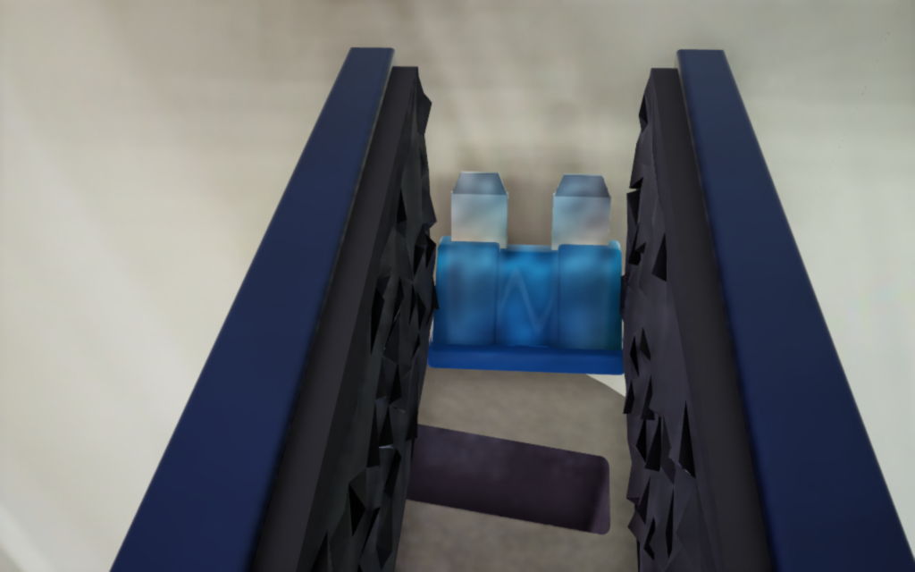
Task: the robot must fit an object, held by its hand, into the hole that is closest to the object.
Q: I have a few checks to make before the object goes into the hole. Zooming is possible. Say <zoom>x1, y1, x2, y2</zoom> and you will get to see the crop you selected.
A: <zoom>200, 32, 740, 572</zoom>
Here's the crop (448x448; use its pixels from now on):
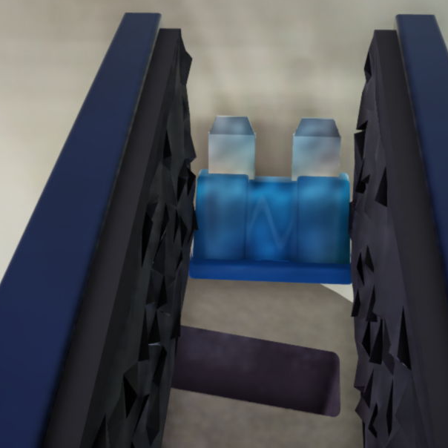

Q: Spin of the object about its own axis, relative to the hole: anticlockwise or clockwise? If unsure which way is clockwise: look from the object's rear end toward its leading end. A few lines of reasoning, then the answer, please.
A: Across its leading end, its midline runs from x=190, y=268 to x=351, y=275
Matched to the hole, that would run from x=190, y=267 to x=351, y=276
So it's rolled about 2° anticlockwise
Final answer: Anticlockwise

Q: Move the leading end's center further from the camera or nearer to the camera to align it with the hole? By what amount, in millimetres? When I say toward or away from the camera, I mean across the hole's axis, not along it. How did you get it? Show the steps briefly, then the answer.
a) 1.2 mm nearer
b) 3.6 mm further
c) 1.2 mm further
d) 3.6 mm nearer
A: Leading end at x=270, y=271, hole at x=240, y=366
Gap along the axis ≈ 12.3 mm
Pushed straight in, it lands at x=255, y=348
Its miss has a component of 19.9 px further from the camera
Scale that way ≈ 5.5 px/mm
Offset = 19.9 / 5.5 = 3.6 mm
Final answer: d

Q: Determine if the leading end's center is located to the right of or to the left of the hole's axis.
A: Right

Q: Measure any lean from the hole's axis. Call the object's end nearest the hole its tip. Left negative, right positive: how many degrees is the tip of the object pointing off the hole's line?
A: 8°

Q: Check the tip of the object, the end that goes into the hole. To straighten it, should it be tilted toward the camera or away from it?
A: Away from it

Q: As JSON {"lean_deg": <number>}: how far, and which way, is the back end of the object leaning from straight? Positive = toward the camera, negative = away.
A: {"lean_deg": -8}

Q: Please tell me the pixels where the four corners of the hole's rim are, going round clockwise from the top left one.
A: x=150, y=319, x=339, y=353, x=340, y=418, x=131, y=380

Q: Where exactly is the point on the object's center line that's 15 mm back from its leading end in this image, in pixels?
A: x=273, y=151

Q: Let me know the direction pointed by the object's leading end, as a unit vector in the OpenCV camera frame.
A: [0.00, 0.92, 0.39]

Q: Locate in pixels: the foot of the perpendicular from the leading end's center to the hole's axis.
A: x=254, y=287

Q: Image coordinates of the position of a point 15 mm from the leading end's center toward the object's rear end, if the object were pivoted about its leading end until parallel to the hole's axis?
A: x=291, y=161

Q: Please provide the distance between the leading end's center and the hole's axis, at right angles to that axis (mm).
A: 3.9 mm
